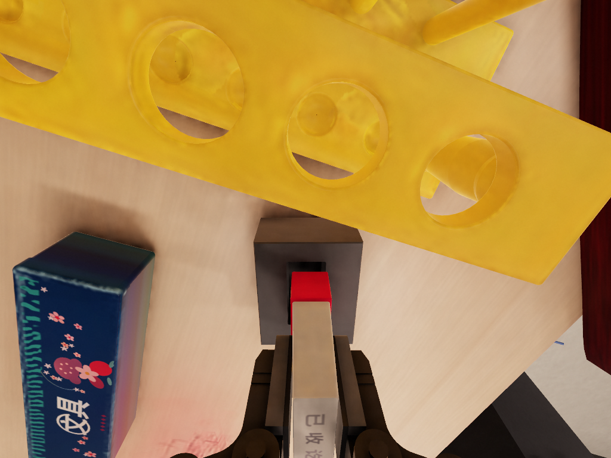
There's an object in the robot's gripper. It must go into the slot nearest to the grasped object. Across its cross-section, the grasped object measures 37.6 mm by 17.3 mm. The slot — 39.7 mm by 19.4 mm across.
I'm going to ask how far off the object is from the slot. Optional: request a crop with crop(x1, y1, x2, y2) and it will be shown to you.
crop(120, 128, 450, 458)
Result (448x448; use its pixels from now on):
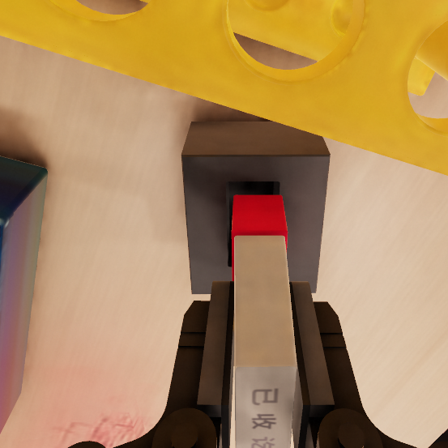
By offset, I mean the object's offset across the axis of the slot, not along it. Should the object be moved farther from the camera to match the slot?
No
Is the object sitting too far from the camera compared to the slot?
Yes
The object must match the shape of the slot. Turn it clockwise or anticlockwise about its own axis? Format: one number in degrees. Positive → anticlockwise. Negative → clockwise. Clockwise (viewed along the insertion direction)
0
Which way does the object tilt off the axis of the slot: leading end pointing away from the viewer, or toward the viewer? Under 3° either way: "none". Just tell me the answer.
none
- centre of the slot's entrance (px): (252, 226)
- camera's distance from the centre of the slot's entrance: 15.4 cm
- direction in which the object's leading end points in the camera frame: [-0.01, -0.40, 0.92]
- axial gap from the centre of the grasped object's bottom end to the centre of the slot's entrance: 4 mm
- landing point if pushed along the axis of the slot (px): (256, 231)
